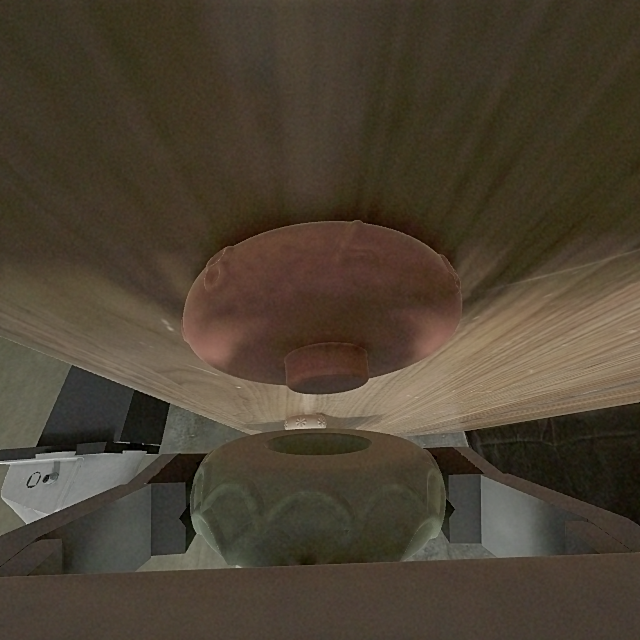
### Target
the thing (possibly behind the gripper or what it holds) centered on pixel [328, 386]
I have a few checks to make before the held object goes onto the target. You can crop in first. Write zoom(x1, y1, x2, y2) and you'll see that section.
zoom(180, 290, 530, 640)
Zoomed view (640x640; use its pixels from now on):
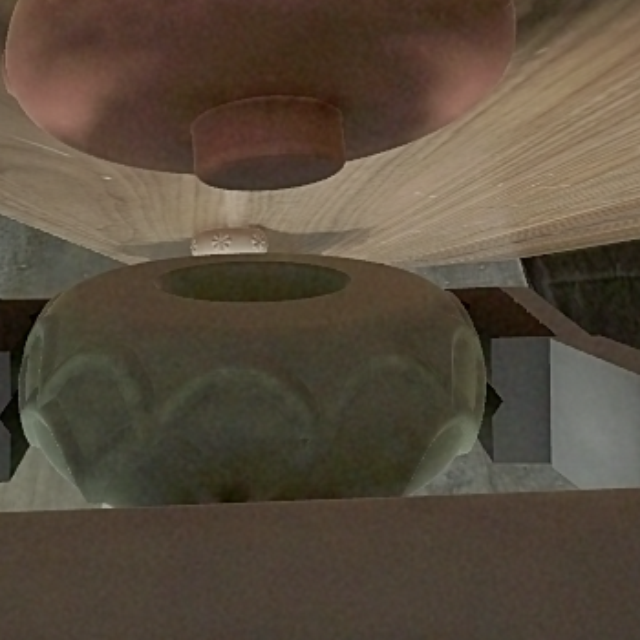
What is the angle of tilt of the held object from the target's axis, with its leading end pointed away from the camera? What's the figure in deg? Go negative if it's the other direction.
-13
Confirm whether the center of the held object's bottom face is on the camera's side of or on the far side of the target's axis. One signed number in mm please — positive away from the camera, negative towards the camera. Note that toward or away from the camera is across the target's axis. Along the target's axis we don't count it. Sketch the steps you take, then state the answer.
Leading end at (252, 277), target at (271, 175)
Gap along the axis ≈ 14.8 mm
Pushed straight on, it lands at (247, 187)
Its miss has a component of 9.5 px away from the camera
Scale that way ≈ 1.35 px/mm
Offset = 9.5 / 1.35 = 7.0 mm
=> 7.0
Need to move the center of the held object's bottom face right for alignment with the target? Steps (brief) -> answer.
Leading end at (252, 277), target at (271, 175)
Gap along the axis ≈ 14.8 mm
Pushed straight on, it lands at (247, 187)
Its miss has a component of 24.6 px left
Scale that way ≈ 5.67 px/mm
Offset = 24.6 / 5.67 = 4.3 mm
=> yes
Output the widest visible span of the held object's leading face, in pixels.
401
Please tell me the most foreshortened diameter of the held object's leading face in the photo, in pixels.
90
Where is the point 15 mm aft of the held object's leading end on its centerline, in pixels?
(253, 381)
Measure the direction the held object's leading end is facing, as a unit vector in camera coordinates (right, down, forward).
[-0.01, -0.96, 0.27]
